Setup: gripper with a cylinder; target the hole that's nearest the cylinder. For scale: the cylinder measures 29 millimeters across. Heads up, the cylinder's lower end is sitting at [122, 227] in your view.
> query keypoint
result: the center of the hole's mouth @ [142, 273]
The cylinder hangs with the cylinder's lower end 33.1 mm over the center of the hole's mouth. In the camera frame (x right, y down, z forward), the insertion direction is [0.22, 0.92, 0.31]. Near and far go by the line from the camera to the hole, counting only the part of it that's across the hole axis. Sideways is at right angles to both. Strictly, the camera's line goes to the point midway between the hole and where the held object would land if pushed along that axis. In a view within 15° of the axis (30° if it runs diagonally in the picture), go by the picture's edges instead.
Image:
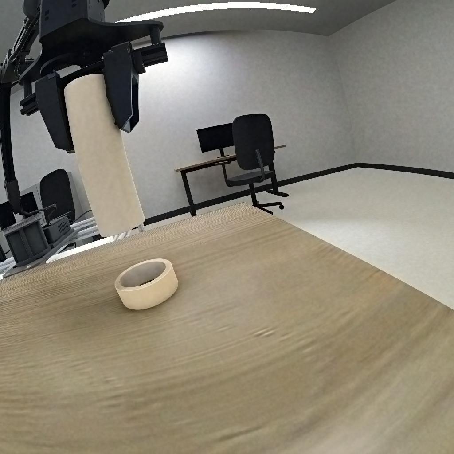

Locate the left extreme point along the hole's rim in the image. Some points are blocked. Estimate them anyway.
[119, 282]

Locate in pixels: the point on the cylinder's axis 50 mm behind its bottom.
[98, 146]

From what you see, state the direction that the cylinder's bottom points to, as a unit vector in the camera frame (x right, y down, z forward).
[0.22, 0.92, 0.33]

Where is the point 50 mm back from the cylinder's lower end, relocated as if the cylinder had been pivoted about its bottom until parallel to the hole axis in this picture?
[98, 146]

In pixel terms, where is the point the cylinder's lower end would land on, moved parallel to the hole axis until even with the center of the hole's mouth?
[141, 275]
